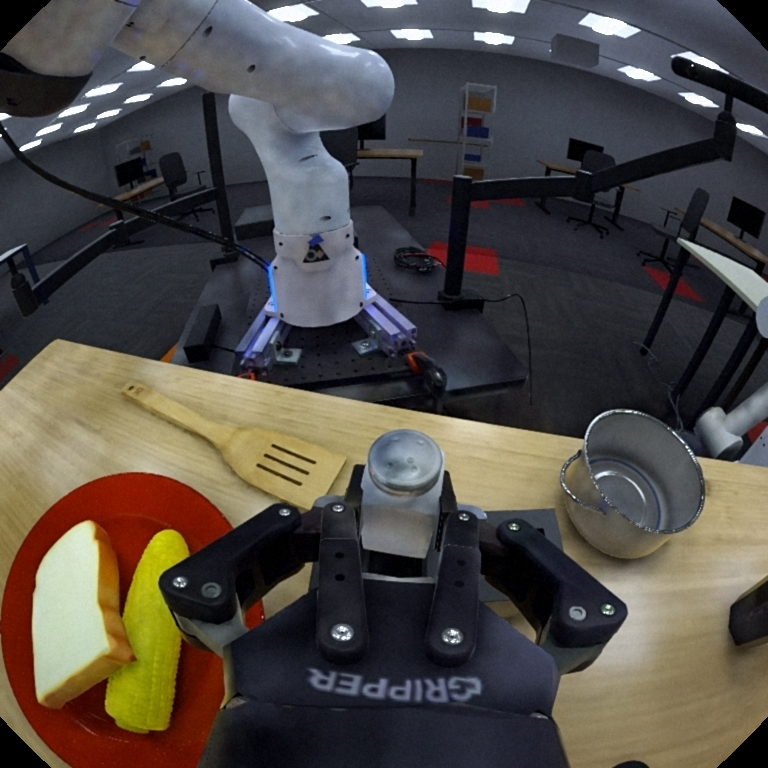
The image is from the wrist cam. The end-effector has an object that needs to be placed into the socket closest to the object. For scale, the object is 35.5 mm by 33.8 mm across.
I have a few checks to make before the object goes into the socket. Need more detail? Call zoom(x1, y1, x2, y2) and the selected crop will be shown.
zoom(320, 430, 520, 630)
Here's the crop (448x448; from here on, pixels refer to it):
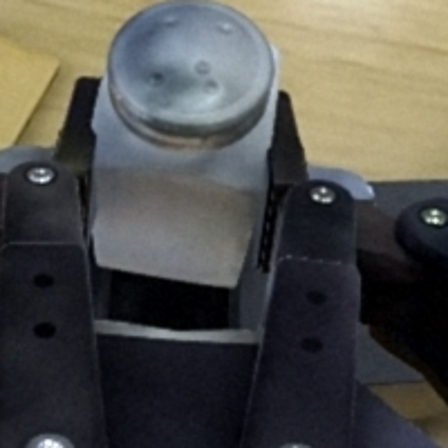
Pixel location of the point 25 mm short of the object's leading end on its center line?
[182, 168]
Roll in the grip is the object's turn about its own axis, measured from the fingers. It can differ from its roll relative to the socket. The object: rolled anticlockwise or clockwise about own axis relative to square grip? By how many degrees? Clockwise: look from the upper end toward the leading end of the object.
Clockwise, 7 degrees
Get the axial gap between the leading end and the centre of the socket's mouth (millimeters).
8.2 mm
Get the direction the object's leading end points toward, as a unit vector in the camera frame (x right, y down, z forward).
[0.00, 0.75, 0.66]
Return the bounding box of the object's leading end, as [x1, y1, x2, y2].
[95, 145, 253, 289]
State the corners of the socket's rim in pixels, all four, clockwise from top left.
[107, 218], [240, 225], [239, 356], [94, 349]
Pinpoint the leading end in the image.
[177, 214]
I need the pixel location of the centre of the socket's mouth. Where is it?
[170, 286]
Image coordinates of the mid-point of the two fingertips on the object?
[179, 124]
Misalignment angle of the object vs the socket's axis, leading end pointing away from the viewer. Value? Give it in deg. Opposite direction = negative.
0
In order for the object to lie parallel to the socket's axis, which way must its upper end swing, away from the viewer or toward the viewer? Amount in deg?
0 degrees
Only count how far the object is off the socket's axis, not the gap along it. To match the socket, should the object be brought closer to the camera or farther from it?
Closer
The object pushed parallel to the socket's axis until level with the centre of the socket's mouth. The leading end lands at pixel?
[176, 228]
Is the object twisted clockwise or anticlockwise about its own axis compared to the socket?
Clockwise
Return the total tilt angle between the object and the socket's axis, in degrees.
0 degrees
